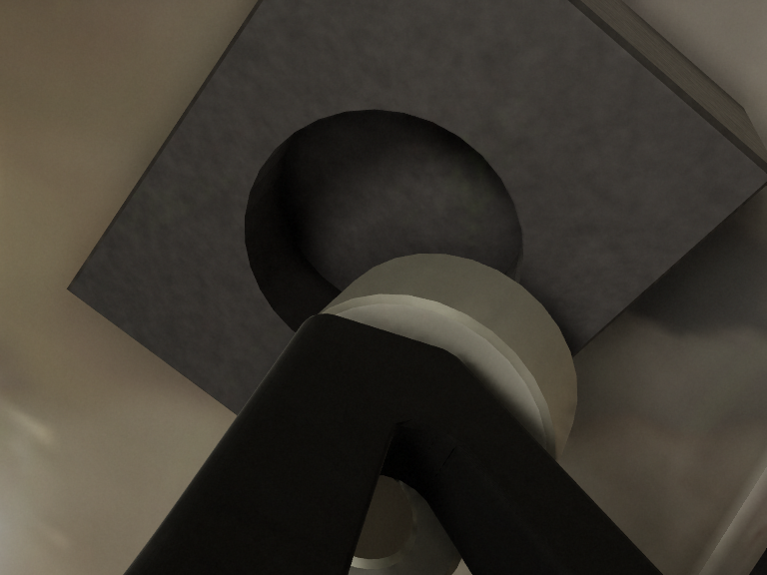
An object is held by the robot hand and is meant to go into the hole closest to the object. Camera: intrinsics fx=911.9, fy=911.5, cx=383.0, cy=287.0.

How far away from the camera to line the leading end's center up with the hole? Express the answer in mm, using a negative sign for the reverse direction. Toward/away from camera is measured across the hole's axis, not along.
-6.0
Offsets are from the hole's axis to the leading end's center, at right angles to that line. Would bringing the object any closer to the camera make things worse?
No
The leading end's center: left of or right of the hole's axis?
right
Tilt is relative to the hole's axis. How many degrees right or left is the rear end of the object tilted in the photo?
10° left.
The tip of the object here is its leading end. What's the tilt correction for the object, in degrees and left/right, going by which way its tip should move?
10° left
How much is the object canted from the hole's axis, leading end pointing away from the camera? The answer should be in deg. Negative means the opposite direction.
1
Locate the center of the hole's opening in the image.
[380, 248]
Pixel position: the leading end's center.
[443, 378]
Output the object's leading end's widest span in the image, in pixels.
267
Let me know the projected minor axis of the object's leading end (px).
224
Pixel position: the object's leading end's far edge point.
[403, 476]
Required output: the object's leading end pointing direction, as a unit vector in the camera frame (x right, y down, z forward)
[0.36, -0.36, 0.86]
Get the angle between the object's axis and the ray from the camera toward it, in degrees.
32
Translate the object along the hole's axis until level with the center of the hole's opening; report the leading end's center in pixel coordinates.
[458, 323]
